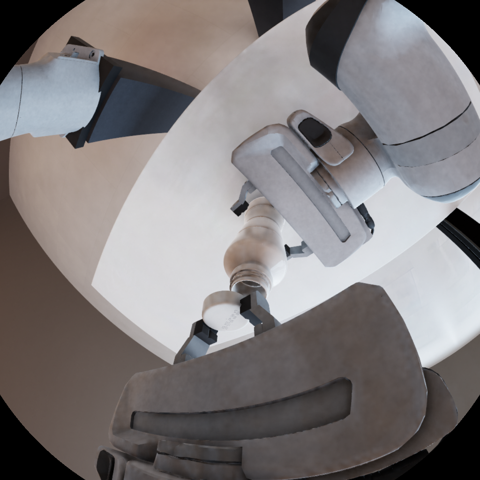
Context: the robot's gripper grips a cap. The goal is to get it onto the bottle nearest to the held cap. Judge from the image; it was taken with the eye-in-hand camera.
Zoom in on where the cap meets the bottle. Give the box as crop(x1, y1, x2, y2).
crop(180, 240, 300, 360)
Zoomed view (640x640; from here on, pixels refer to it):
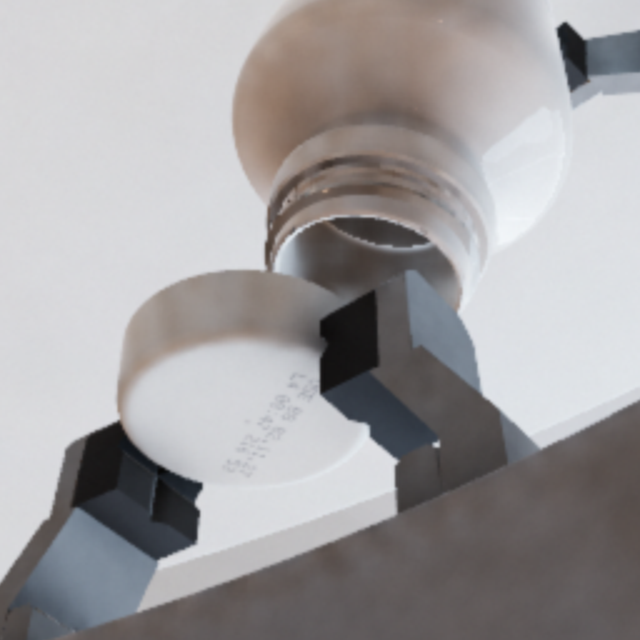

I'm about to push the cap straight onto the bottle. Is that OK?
No. Tilt the cap's tail end 12° left and 4° farther from the camera, pivoting on its leading end. Shift the cap 15.3 mm right and 3.7 mm closer to the camera. Then guide it straight on.
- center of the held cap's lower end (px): [247, 356]
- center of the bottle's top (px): [367, 285]
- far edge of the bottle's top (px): [347, 347]
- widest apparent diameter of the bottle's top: 203 px
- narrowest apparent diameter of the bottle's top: 139 px
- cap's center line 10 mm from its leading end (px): [246, 406]
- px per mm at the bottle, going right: 6.1
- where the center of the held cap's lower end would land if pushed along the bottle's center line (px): [273, 276]
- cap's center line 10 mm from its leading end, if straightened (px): [231, 406]
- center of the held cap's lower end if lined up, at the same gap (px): [348, 368]
